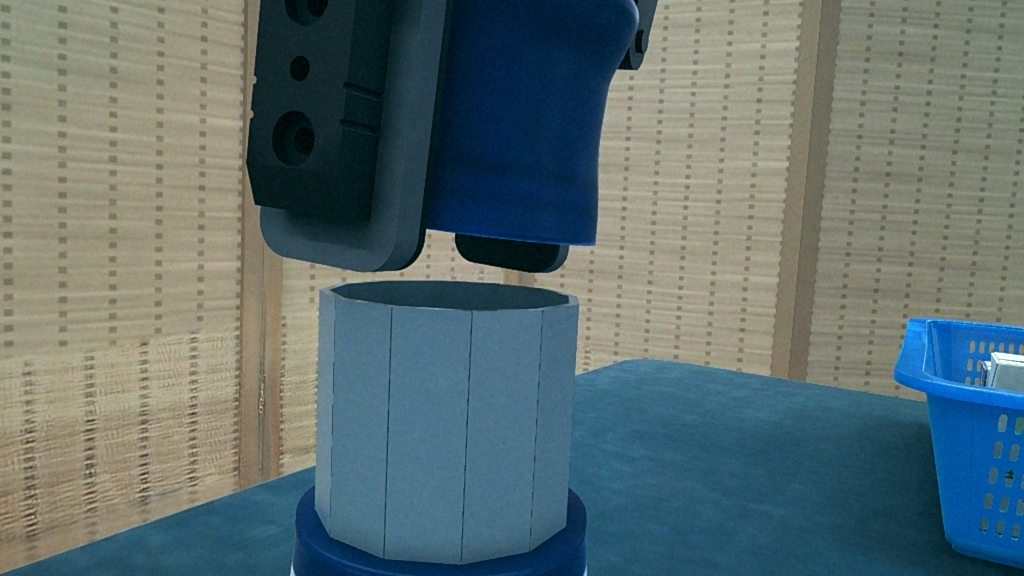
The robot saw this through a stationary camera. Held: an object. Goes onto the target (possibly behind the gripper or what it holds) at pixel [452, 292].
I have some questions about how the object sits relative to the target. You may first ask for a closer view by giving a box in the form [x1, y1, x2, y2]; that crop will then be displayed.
[170, 0, 640, 470]
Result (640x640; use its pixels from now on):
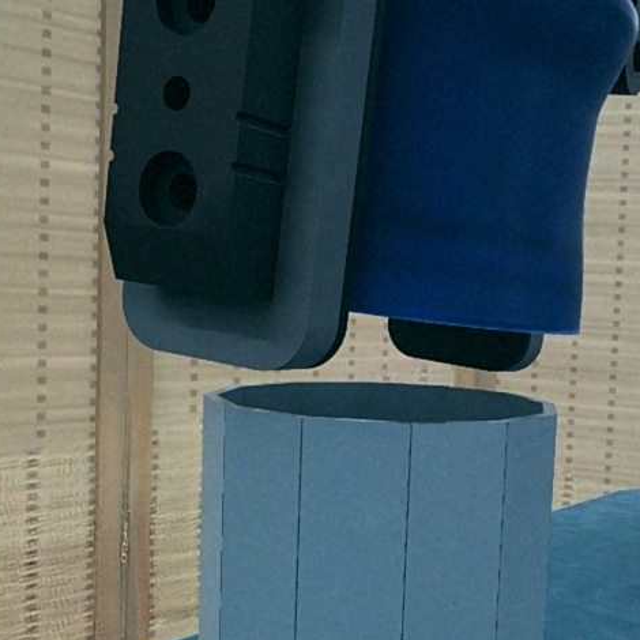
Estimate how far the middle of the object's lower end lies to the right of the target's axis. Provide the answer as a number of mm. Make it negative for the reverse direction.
0
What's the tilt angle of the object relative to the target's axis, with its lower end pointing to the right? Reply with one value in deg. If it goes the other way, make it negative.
-5
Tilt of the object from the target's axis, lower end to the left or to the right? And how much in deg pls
left, 5°
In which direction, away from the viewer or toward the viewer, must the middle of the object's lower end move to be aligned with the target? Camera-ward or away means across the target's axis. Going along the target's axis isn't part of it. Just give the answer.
toward
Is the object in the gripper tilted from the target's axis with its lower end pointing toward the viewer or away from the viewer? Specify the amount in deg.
away, 2°
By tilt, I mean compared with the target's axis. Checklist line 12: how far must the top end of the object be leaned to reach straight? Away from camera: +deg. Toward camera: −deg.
2°
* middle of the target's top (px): (385, 398)
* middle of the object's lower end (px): (384, 305)
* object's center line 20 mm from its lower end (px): (406, 136)
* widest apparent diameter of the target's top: 350 px
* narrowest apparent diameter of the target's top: 41 px
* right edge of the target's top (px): (557, 405)
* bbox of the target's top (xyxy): [207, 380, 557, 423]
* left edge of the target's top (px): (207, 391)
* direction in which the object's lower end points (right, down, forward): [-0.13, 0.98, 0.12]
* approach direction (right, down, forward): [-0.05, 0.99, 0.10]
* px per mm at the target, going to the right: 8.6
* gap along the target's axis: 11 mm
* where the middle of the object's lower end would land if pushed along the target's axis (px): (381, 394)
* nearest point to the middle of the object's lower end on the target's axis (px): (388, 306)
